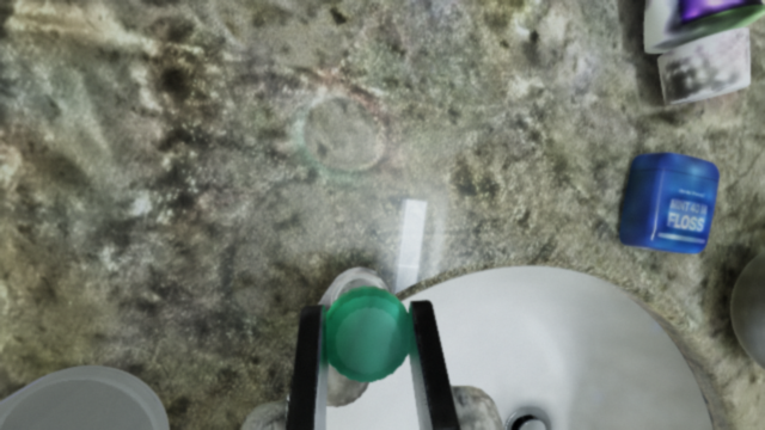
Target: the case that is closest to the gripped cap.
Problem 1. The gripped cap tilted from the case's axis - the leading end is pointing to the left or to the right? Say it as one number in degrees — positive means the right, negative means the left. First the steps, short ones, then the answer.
Leading end at (367, 329)
10 mm back along its center line: (368, 340)
If it were straight, that would be at (370, 342)
The difference has a component of 1.1 px to the left
At about 3.06 px/mm, that's 1.1 / 3.06 = 0.4 mm
Its rear end leans asin(0.4 / 10) = 2° that way, so its leading end points to the right
Answer: 2

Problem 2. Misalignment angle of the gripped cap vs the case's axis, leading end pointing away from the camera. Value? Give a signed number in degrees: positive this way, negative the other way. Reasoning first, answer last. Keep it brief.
Leading end at (367, 329)
10 mm back along its center line: (368, 340)
If it were straight, that would be at (370, 342)
The difference has a component of 2.3 px nearer to the camera
At about 2.91 px/mm, that's 2.3 / 2.91 = 0.8 mm
Its rear end leans asin(0.8 / 10) = 5° that way, so its leading end points further from the camera
Answer: 5

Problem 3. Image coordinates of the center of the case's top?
(361, 304)

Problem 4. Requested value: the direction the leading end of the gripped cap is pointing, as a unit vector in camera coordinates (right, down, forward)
[-0.10, 0.02, 0.99]

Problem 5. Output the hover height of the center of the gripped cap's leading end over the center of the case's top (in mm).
26.1 mm

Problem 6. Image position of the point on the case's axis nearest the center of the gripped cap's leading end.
(367, 328)

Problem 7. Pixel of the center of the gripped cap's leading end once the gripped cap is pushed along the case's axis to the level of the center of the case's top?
(361, 304)

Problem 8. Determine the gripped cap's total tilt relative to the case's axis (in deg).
5°
